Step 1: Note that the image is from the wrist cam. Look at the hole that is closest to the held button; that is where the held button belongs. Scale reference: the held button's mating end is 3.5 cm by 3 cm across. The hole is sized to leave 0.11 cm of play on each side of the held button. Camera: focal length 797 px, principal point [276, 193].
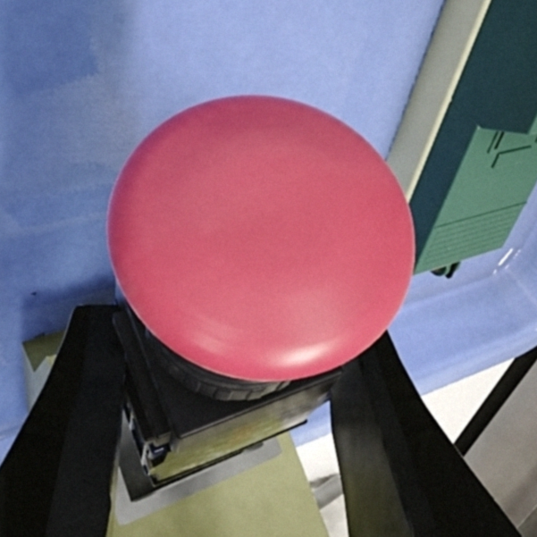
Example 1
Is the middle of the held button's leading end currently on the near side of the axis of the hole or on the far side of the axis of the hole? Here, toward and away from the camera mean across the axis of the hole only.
Near side

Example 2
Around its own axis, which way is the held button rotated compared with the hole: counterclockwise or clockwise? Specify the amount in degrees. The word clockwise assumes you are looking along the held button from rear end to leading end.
Clockwise, 1°

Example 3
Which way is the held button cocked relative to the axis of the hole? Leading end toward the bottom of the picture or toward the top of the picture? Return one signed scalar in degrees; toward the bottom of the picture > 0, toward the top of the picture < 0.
11

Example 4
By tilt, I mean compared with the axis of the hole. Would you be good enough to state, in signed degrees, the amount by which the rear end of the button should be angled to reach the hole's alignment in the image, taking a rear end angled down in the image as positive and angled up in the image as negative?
+11°

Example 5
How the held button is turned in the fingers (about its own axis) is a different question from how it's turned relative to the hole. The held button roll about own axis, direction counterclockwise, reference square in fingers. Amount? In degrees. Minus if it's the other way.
21

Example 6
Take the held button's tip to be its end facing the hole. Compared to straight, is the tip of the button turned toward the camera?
No

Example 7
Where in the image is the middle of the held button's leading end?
[205, 385]

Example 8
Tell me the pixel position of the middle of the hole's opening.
[179, 411]

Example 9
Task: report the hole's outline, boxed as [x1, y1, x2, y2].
[89, 329, 264, 504]

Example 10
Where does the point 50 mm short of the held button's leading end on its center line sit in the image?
[239, 295]

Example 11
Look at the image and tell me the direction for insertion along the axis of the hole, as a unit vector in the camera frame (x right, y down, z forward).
[-0.40, 0.38, 0.83]

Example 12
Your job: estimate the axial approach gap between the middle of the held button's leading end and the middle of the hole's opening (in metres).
0.0410 m

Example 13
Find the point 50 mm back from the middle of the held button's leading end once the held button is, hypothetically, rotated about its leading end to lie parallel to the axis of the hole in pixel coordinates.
[310, 327]

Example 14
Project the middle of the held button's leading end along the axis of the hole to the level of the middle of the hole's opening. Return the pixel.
[152, 414]
